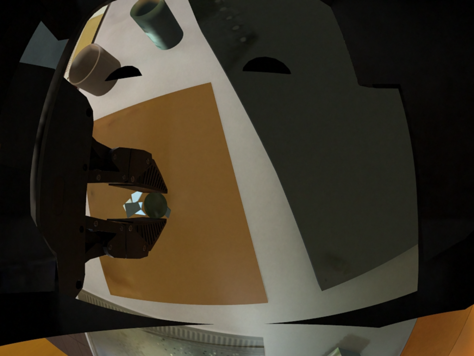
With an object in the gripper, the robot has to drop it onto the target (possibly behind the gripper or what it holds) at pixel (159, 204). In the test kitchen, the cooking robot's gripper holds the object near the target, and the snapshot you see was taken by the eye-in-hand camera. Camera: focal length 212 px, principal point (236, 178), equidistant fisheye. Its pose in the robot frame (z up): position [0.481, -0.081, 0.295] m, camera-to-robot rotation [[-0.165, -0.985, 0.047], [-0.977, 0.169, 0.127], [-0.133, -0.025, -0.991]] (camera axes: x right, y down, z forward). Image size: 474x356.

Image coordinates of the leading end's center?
(157, 205)

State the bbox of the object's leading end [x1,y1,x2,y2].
[147, 192, 167, 218]

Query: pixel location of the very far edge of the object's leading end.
(148, 207)

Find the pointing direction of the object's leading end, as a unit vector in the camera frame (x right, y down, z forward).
[0.30, 0.03, 0.95]

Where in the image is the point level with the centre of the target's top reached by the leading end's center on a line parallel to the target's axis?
(159, 204)

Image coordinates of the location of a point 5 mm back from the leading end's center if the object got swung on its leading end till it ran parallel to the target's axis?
(154, 205)

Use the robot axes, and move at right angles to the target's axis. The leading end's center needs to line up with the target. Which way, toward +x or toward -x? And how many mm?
-x, 0.1 mm

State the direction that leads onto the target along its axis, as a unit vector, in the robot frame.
[0.00, 0.00, -1.00]

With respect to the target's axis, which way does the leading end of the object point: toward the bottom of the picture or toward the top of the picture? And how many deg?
Down, 2 degrees

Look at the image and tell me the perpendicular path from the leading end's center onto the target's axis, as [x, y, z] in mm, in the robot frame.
[-0.1, 0.4, 0.0]

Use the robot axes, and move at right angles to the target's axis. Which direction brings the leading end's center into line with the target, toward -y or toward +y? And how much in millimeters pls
+y, 0.4 mm

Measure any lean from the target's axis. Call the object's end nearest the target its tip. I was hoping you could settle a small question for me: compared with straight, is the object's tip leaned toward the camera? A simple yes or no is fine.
Yes

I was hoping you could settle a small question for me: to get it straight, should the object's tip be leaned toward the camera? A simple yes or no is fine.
No

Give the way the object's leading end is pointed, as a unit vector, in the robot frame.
[-0.03, -0.17, -0.99]
